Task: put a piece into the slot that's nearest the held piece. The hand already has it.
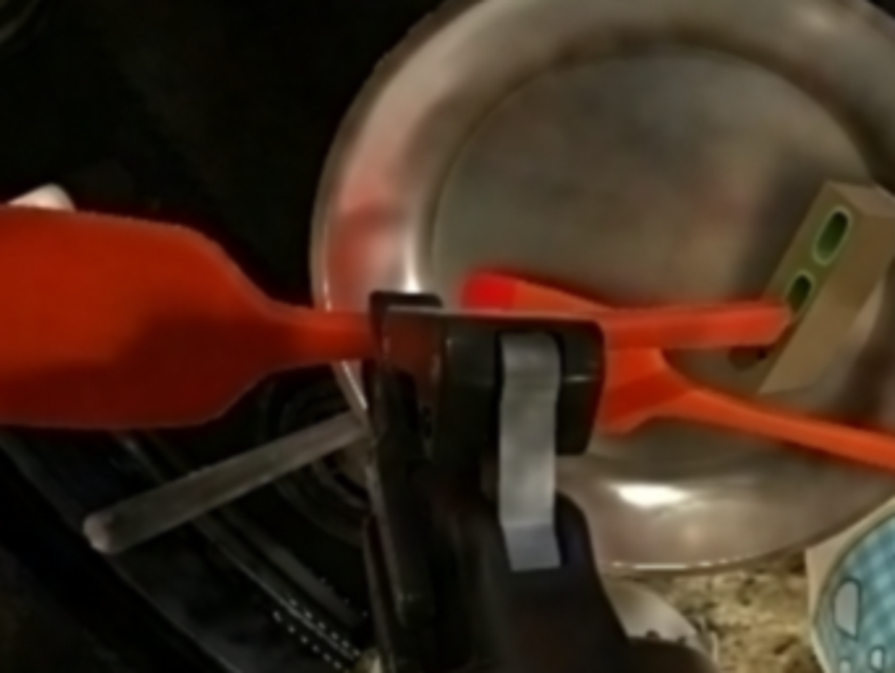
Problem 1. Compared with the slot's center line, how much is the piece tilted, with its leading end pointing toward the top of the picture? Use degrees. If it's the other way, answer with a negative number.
0
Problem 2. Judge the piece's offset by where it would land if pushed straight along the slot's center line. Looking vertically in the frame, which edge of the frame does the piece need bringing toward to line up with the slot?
The top edge
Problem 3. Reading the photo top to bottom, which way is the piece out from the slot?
Toward the bottom
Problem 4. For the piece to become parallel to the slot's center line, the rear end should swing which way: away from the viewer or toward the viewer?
toward
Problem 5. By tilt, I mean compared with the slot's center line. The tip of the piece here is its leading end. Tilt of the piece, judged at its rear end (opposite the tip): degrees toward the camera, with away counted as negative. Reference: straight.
-4°
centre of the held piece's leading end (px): (783, 321)
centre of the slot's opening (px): (795, 298)
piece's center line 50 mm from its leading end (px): (685, 327)
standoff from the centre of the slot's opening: 9 mm
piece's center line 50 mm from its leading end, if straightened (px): (691, 326)
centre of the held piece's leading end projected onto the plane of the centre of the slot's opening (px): (797, 320)
